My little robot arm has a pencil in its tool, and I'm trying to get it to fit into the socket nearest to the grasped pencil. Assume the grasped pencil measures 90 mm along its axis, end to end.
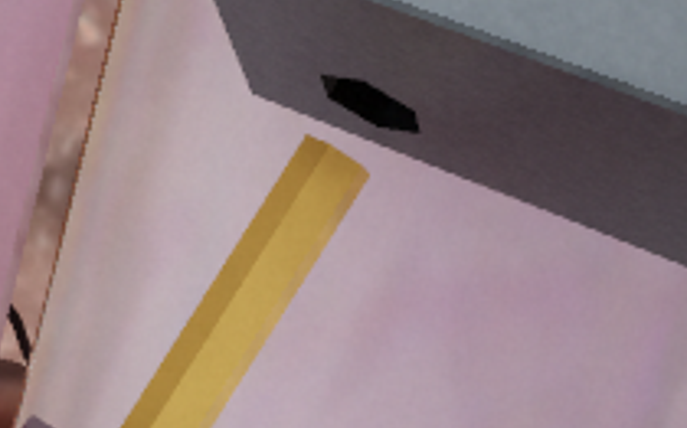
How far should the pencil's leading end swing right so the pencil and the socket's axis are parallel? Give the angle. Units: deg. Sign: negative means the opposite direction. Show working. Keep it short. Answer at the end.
Leading end at (338,154)
20 mm back along its center line: (210,357)
If it were straight, that would be at (229,363)
The difference has a component of 20.5 px left
At about 12.42 px/mm, that's 20.5 / 12.42 = 1.7 mm
Its back end leans asin(1.7 / 20) = 5° that way, so its leading end points right
=> -5
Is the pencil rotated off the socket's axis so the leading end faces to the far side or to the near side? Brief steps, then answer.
If it were straight, the pencil would be seen about 73° from end-on
It's seen about 83° from end-on
Its back end leans 83 - 73 = 10° to the far side, so its leading end points to the near side
=> near side
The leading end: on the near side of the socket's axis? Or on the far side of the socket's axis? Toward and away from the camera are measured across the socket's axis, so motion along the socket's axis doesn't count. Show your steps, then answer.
Leading end at (338,154), socket at (370,104)
Gap along the axis ≈ 6.1 mm
Pushed straight in, it lands at (370,92)
Its miss has a component of 10.5 px to the near side
Scale that way ≈ 3.88 px/mm
Offset = 10.5 / 3.88 = 2.7 mm
=> near side
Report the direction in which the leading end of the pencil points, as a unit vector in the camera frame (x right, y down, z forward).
[0.54, -0.84, 0.08]
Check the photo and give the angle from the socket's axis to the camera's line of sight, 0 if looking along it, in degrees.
71
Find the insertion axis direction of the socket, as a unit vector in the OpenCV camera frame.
[0.49, -0.83, 0.28]
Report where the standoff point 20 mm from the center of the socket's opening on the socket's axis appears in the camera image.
(265,307)
